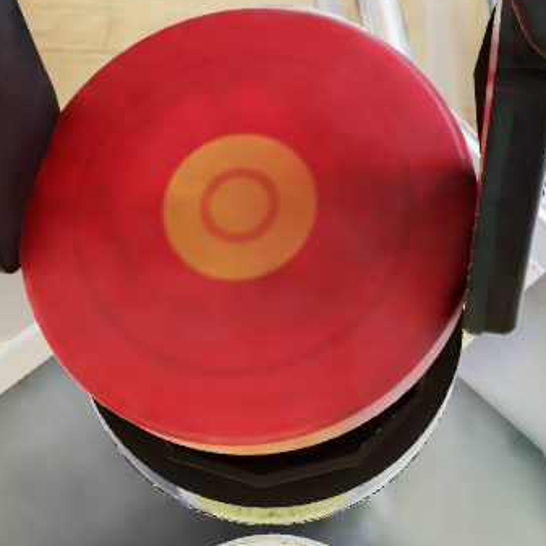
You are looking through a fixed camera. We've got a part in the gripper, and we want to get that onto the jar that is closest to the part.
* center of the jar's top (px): (268, 294)
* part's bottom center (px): (253, 232)
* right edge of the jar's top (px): (452, 272)
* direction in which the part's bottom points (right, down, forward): [0.14, 0.30, 0.94]
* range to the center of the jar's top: 13.4 cm
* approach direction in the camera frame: [0.01, 0.28, 0.96]
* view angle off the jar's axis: 14°
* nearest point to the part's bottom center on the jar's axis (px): (266, 277)
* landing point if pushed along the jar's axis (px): (255, 252)
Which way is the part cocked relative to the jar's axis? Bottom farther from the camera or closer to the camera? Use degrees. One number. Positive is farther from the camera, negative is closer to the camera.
-2
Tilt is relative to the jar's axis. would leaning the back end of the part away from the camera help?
no
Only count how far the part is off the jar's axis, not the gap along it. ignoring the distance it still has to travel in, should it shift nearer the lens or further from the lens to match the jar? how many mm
nearer the lens, 7.1 mm
